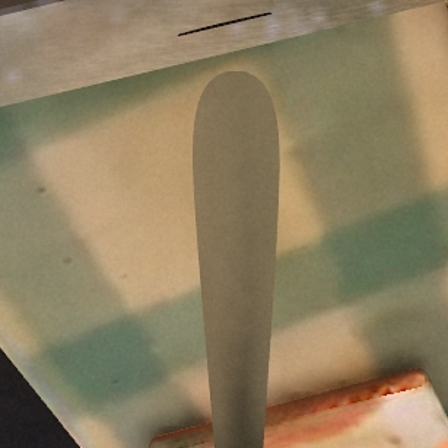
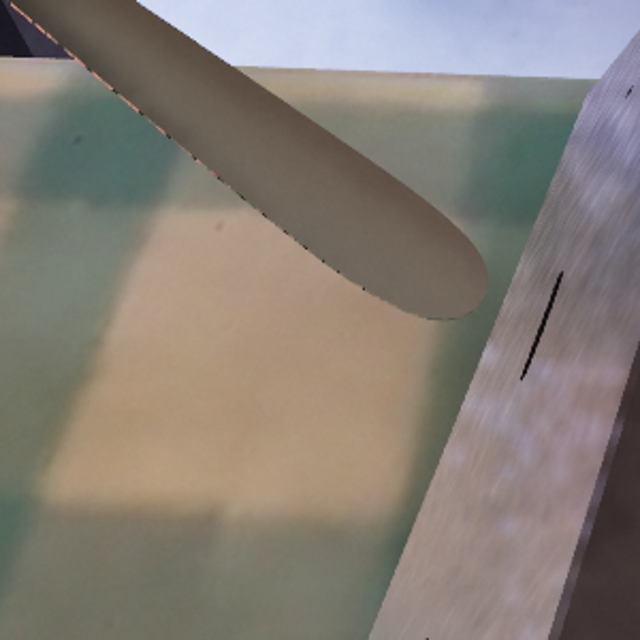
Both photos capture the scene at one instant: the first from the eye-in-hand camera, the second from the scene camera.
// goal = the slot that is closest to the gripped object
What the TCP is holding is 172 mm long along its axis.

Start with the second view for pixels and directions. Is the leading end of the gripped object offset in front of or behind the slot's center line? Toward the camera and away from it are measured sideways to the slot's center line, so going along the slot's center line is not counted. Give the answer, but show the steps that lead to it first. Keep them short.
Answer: The second view: leading end at (479, 302), slot at (543, 322)
The first view: leading end at (235, 71), slot at (224, 23)
Let g be the gap along the axis, d the offset away from the second view's camera, and s the offset downward in the second view
s ≈ 1.4 mm
In the second view it looks 7.9 mm out along the axis: 0.98 g + 0.21 d = 7.9
In the first view it looks 0.0 mm across the axis (right is positive): -0.55 d + 0.83 s = 0.0
Solving: g = 7.6 mm, d = 2.1 mm
=> behind
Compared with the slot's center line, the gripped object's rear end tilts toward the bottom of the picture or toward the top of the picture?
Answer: up
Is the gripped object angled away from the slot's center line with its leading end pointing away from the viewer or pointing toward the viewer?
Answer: toward
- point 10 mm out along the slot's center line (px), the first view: (238, 82)
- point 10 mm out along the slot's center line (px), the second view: (470, 284)
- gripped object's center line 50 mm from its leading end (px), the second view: (132, 59)
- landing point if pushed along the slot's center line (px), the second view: (534, 331)
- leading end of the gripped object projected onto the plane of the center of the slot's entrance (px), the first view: (225, 27)
